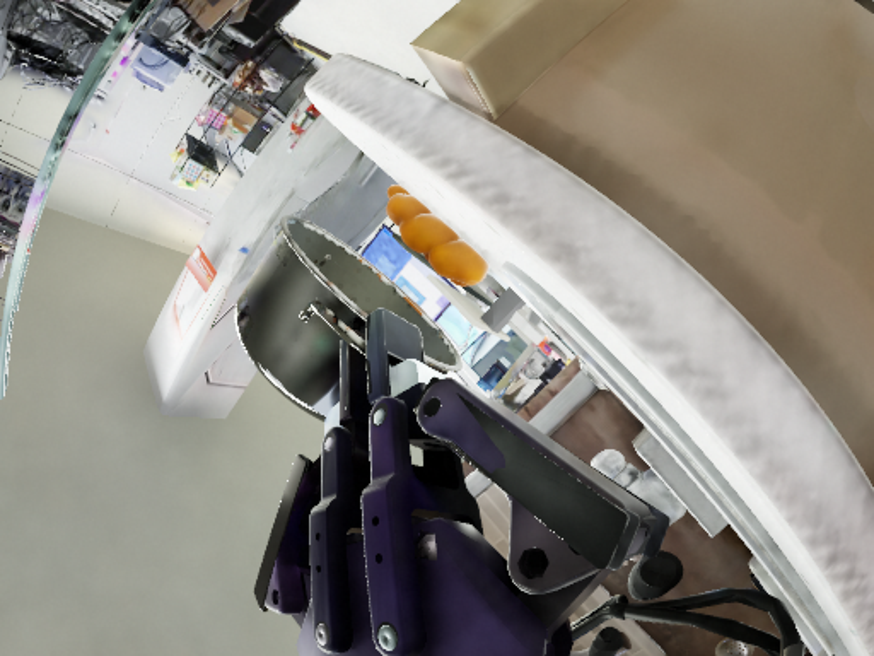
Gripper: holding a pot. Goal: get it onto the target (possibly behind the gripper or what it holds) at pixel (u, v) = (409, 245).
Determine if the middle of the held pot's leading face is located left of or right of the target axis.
right
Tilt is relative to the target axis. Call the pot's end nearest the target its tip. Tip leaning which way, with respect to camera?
Away from the camera.
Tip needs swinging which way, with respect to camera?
Toward the camera.
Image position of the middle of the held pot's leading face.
[376, 287]
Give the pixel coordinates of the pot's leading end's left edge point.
[290, 214]
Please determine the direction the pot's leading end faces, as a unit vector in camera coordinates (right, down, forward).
[0.66, -0.73, -0.15]
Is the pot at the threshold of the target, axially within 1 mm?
no
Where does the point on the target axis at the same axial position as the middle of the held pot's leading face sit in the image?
[374, 285]
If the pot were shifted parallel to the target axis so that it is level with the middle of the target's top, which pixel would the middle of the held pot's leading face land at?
[411, 247]
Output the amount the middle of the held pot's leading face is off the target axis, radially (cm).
0.16
